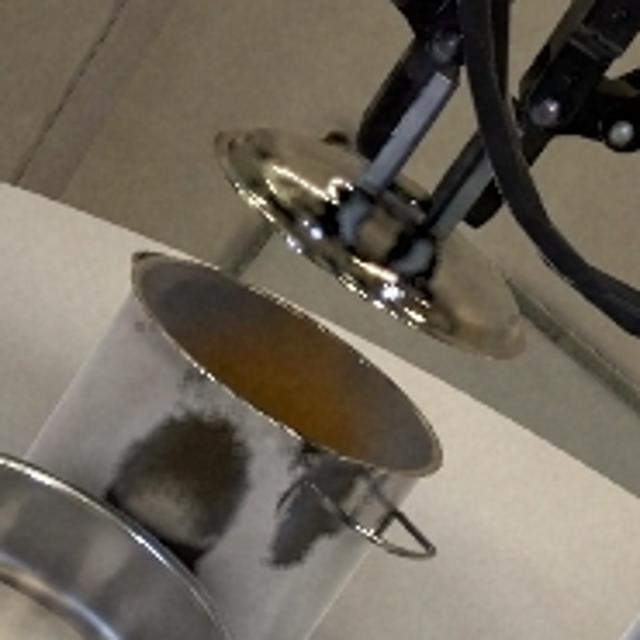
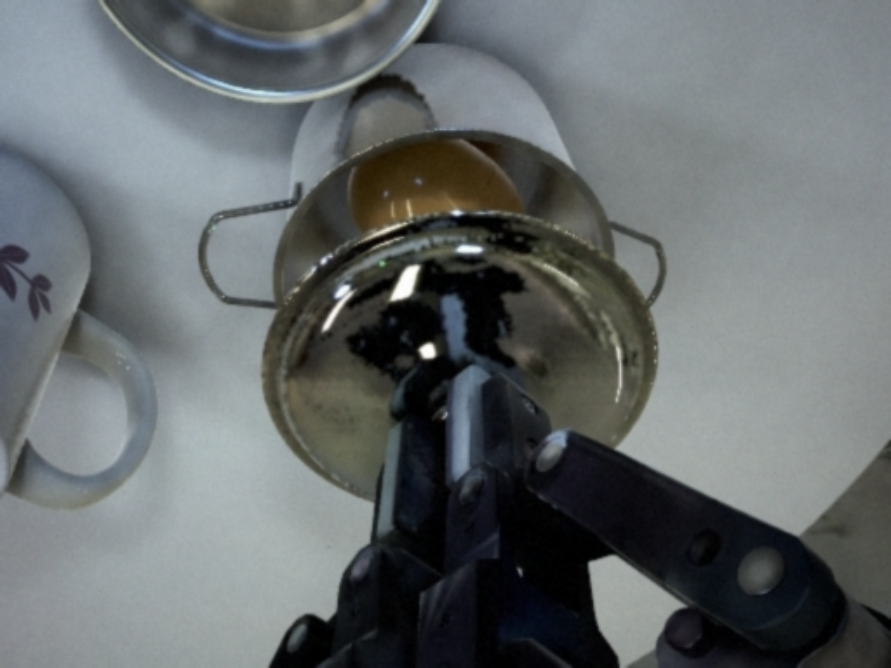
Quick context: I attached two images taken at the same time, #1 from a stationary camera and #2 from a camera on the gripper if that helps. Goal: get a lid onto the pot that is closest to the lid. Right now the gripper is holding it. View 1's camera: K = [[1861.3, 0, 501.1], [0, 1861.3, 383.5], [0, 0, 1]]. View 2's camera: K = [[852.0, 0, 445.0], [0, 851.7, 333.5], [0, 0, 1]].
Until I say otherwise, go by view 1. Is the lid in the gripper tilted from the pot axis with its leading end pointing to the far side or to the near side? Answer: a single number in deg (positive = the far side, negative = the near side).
2

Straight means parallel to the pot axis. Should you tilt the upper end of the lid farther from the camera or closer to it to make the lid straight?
farther

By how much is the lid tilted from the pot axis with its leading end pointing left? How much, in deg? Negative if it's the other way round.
1
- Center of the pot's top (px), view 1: (291, 362)
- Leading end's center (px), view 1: (373, 242)
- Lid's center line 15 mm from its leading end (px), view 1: (406, 196)
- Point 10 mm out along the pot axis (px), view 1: (312, 332)
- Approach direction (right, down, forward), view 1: [-0.56, 0.79, 0.24]
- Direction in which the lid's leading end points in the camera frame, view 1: [-0.57, 0.77, 0.27]
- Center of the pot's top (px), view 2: (446, 287)
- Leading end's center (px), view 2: (461, 382)
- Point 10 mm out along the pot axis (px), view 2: (450, 309)
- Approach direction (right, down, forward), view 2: [-0.10, -0.63, 0.77]
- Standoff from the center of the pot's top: 39.0 mm
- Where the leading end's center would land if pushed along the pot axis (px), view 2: (445, 288)
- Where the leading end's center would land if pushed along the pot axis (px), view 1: (292, 363)

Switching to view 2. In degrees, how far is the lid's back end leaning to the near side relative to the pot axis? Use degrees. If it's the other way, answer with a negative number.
1
